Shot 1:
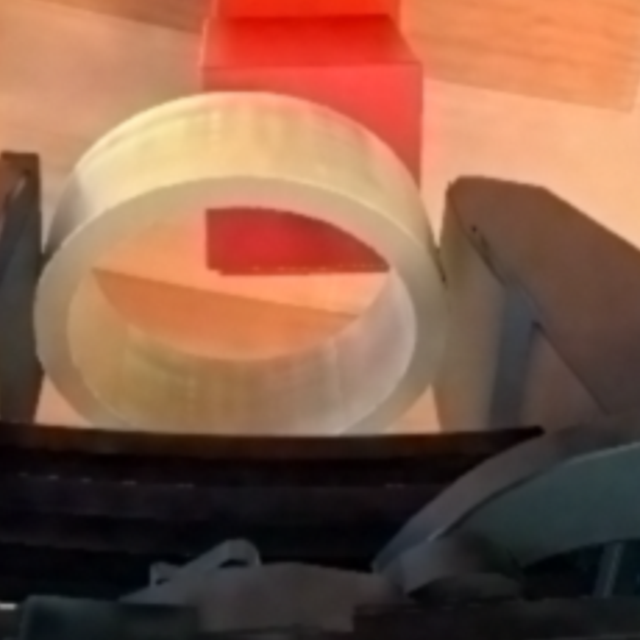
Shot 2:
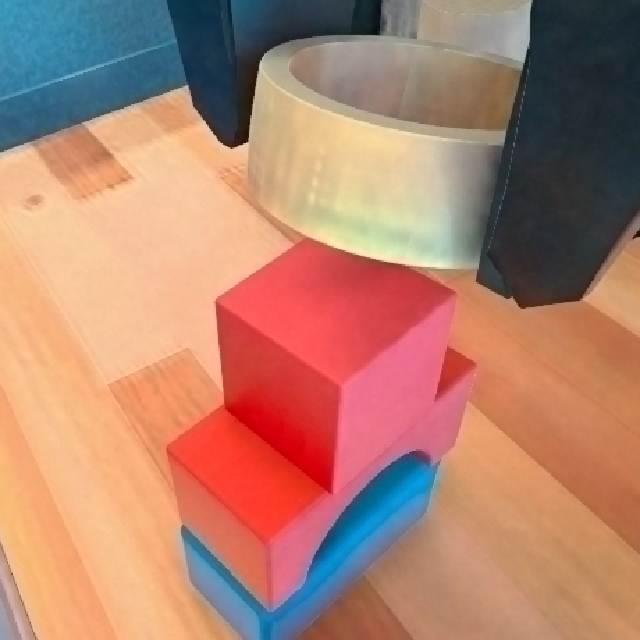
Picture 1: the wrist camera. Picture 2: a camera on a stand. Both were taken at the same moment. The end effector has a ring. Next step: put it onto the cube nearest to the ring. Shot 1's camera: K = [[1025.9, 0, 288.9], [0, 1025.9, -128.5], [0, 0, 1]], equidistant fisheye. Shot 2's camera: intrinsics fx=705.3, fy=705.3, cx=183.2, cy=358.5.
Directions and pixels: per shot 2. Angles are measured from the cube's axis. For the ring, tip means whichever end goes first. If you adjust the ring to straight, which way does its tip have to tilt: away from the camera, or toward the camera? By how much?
Away from the camera, 10.6 degrees
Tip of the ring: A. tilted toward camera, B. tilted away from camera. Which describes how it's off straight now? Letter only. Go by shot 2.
A
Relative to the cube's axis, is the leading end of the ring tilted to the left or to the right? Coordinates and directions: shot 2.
left
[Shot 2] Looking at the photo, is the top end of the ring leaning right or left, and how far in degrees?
Right, 8.8°
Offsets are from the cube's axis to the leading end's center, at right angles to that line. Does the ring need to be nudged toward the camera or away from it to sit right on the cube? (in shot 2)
Away from it
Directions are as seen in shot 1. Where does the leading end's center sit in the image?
[240, 251]
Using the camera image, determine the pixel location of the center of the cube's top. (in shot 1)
[313, 172]
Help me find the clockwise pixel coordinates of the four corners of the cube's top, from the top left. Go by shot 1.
[198, 67], [426, 61], [421, 266], [205, 274]
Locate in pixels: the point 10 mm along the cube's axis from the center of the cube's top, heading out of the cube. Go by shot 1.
[320, 200]
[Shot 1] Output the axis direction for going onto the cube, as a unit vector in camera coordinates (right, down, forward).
[-0.06, -0.06, 1.00]
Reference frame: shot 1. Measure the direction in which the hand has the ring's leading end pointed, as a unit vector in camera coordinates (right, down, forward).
[-0.05, -0.30, 0.95]
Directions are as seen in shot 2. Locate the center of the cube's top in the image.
[333, 293]
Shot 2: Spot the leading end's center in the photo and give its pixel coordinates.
[394, 191]
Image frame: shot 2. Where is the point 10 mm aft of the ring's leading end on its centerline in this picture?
[414, 118]
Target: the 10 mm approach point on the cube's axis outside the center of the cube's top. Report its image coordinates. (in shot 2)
[335, 247]
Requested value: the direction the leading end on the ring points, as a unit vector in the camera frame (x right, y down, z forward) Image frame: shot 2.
[-0.07, 0.78, 0.62]
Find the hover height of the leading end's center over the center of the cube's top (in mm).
24.8 mm
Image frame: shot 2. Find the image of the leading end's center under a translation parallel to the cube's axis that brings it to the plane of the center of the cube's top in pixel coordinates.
[380, 321]
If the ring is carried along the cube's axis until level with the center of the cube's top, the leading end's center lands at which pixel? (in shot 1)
[238, 173]
